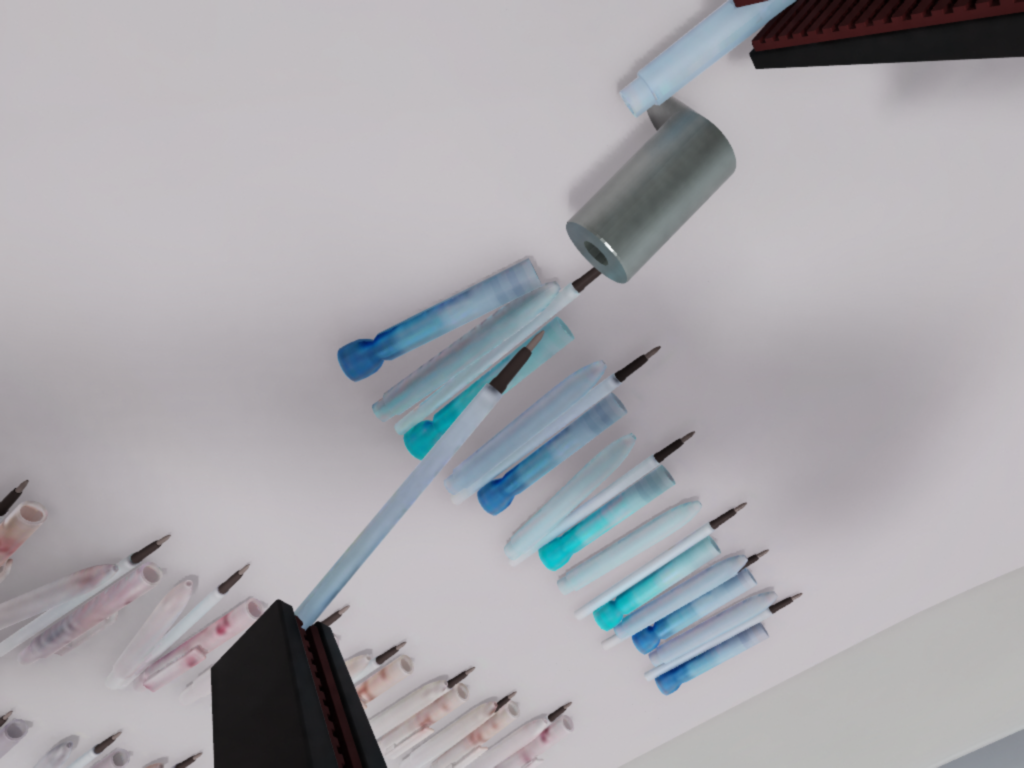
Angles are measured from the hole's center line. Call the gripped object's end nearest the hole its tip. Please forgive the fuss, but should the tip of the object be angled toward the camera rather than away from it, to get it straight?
Yes
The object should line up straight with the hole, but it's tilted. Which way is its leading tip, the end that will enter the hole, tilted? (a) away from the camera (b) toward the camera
a
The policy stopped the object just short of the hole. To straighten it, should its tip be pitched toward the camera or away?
Its tip should be pitched toward the camera.
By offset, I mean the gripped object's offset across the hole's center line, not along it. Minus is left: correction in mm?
-5 mm
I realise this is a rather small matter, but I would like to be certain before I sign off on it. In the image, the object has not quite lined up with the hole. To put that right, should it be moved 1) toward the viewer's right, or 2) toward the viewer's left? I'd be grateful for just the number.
2
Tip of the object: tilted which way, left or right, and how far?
4.3° to the left
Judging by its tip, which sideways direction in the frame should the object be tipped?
Right
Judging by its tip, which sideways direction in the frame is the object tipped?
Left
